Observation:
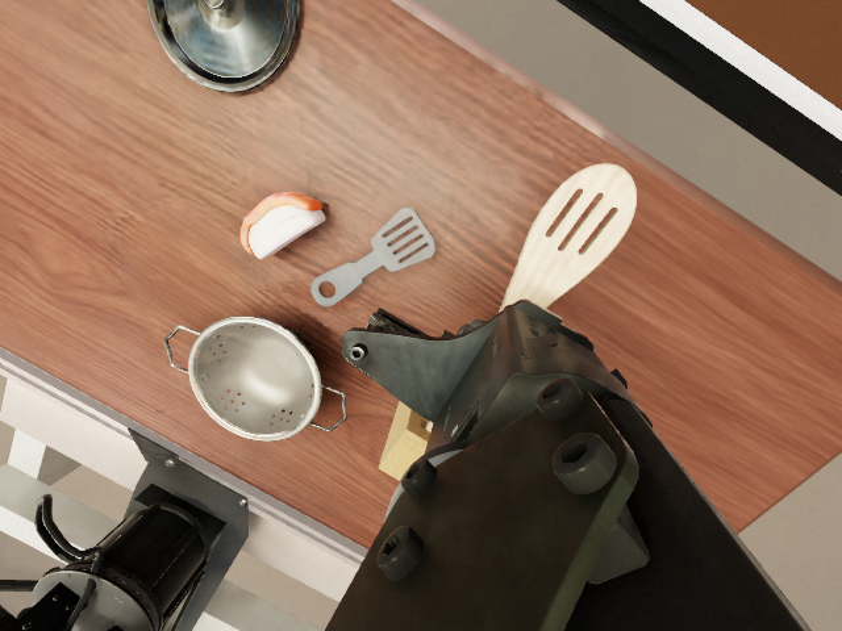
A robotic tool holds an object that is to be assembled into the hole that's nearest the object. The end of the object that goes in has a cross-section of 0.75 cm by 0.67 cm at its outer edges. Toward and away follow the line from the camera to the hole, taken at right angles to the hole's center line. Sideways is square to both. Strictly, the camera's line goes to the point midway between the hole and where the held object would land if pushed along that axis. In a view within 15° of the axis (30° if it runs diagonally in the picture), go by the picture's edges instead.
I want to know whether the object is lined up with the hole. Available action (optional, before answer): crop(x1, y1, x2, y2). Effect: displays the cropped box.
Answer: crop(380, 370, 520, 510)
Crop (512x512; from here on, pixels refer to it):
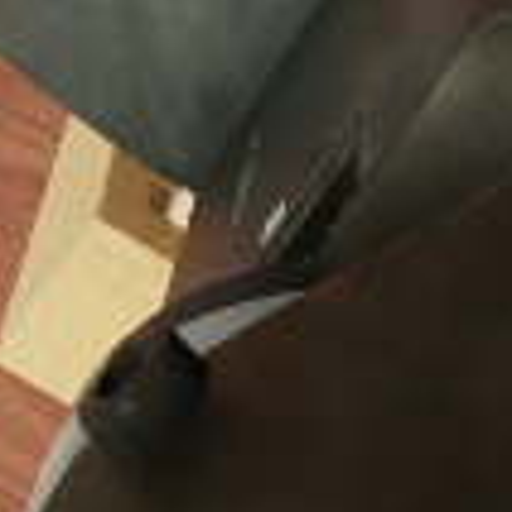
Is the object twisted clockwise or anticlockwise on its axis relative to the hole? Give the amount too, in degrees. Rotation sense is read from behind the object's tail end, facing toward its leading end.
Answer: Can't tell exactly from this view: somewhere between 34° clockwise and 9° anticlockwise. I'd look again from closer, or from another side.
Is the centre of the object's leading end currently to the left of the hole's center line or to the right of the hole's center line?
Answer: right
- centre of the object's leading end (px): [188, 220]
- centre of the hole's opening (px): [172, 207]
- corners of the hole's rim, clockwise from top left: [151, 179], [198, 207], [194, 237], [146, 208]
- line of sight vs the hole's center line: 59°
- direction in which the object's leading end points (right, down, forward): [-0.46, 0.78, 0.43]
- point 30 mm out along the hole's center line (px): [283, 60]
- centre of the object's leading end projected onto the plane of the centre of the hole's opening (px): [181, 229]
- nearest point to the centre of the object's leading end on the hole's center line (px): [179, 198]
